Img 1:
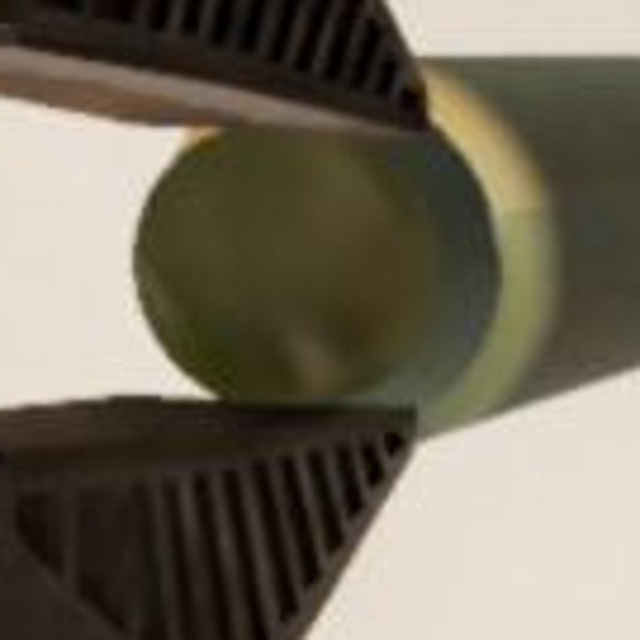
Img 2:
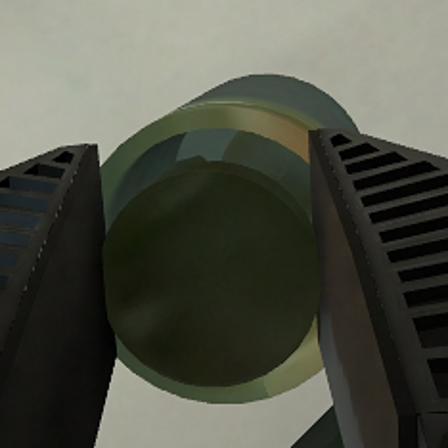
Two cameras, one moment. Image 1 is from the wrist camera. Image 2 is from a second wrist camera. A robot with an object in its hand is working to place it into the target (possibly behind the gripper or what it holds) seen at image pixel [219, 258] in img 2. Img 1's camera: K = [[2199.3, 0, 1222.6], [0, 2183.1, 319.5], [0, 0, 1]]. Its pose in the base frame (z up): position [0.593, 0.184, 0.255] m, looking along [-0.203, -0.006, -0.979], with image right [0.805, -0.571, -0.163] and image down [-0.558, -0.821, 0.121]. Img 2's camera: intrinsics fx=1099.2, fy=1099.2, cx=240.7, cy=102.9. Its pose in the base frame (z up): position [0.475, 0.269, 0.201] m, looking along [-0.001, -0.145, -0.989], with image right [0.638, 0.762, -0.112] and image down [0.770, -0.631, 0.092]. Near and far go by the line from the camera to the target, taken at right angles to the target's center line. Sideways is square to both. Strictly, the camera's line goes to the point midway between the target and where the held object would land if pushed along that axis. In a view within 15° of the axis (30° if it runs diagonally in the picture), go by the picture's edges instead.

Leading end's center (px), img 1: [307, 262]
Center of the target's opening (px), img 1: [336, 258]
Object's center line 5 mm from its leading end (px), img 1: [278, 267]
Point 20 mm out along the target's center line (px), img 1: [204, 280]
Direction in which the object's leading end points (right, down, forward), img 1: [0.10, -0.11, 0.99]
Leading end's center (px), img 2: [214, 264]
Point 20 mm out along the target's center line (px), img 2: [195, 301]
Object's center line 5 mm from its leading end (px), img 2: [209, 277]
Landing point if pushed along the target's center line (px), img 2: [219, 256]
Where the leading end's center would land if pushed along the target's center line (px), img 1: [334, 258]
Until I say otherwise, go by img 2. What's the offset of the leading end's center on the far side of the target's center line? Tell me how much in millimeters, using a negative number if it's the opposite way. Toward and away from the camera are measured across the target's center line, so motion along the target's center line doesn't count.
-0.2
